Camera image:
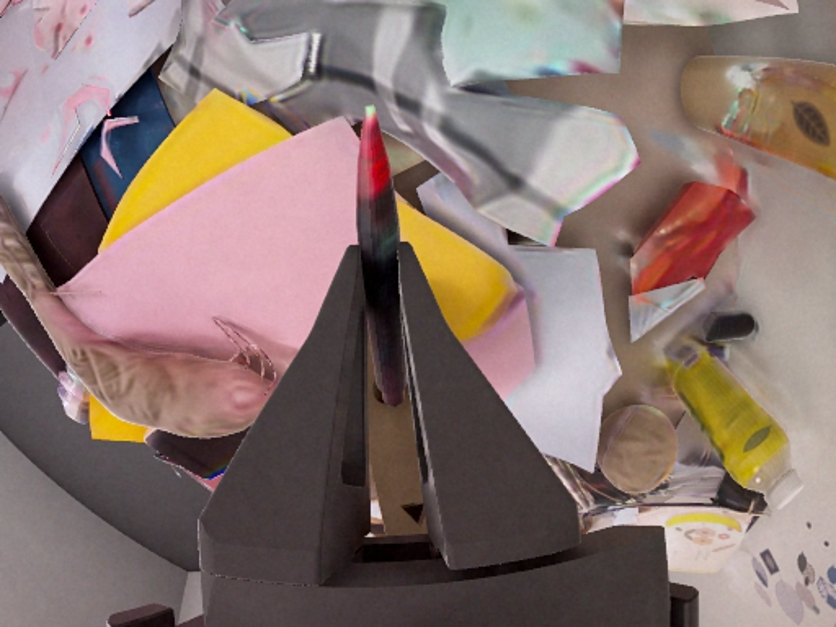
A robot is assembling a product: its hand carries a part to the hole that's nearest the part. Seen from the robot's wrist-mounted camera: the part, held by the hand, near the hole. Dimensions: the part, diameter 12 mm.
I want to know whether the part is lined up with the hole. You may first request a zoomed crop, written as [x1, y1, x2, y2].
[290, 320, 460, 490]
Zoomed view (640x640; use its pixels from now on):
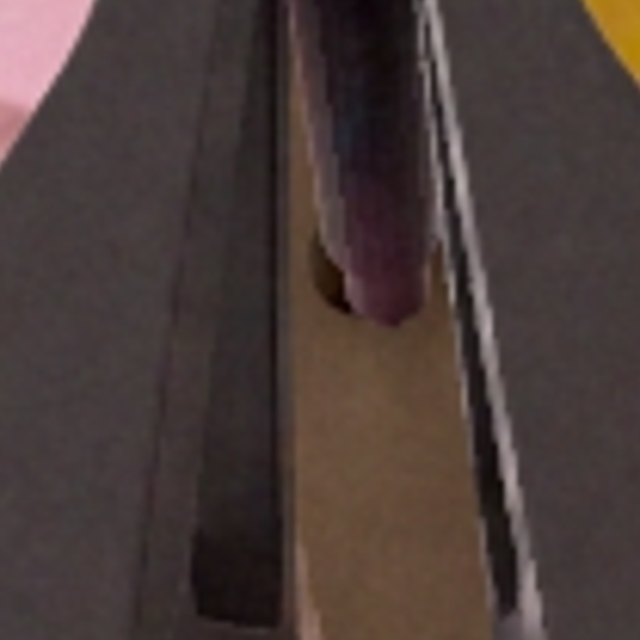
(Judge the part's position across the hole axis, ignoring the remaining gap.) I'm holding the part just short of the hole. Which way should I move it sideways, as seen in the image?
Left.
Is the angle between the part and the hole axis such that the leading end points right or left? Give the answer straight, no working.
right
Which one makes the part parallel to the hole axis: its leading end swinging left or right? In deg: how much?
left, 4°
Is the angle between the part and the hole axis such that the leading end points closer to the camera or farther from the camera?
closer
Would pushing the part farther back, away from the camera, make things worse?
No
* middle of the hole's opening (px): (367,260)
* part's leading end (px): (392,324)
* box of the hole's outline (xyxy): [306, 205, 428, 318]
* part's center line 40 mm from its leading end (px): (367,87)
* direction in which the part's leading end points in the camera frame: [0.01, 0.71, 0.70]
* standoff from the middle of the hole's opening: 0 mm
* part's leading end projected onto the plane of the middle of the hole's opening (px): (392,324)
